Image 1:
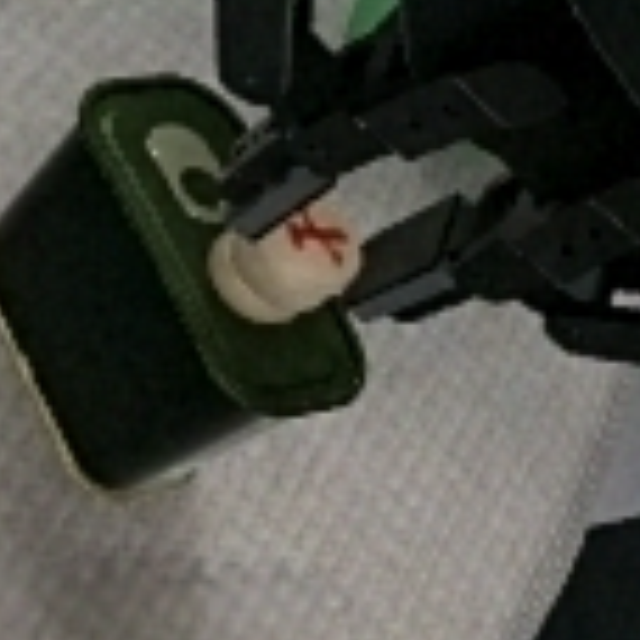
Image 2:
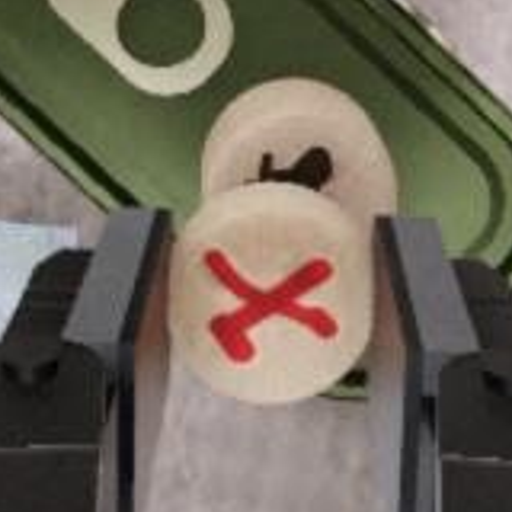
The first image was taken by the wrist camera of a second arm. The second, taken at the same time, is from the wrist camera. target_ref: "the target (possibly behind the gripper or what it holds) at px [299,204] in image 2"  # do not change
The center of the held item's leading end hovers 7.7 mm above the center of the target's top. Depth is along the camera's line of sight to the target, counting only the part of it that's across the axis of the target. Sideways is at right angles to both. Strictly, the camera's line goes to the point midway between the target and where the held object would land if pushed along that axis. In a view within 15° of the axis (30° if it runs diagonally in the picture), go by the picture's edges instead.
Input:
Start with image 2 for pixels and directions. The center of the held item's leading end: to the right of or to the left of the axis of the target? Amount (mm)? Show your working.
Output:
Leading end at (271, 274), target at (299, 204)
Gap along the axis ≈ 7.7 mm
Pushed straight on, it lands at (271, 254)
Its miss has a component of 29.4 px to the left
Scale that way ≈ 8.08 px/mm
Offset = 29.4 / 8.08 = 3.6 mm
Final answer: Left, 3.6 mm
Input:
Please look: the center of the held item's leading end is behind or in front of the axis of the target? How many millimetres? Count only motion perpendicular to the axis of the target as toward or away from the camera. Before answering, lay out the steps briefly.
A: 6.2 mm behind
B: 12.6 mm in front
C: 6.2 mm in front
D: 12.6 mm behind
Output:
Image 2: leading end at (271, 274), target at (299, 204)
Image 1: leading end at (294, 250), target at (295, 253)
Let g be the gap along the axis, d the offset away from image 2's camera, and s the offset to the right in image 2
s ≈ -3.6 mm
In image 2 it looks 7.8 mm out along the axis: 0.26 g + 0.97 d + 0.04 s = 7.8
In image 1 it looks 0.1 mm out along the axis: 0.69 g - 0.65 d + 0.32 s = 0.1
Solving: g = 7.6 mm, d = 6.2 mm
Final answer: A
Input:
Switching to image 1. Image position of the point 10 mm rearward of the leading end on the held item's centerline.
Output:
(317, 236)
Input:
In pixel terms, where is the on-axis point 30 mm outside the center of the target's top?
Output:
(368, 204)
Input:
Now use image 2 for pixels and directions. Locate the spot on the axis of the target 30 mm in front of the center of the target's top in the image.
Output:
(304, 282)
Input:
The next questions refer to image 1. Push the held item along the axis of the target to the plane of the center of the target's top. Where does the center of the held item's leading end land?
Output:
(276, 263)
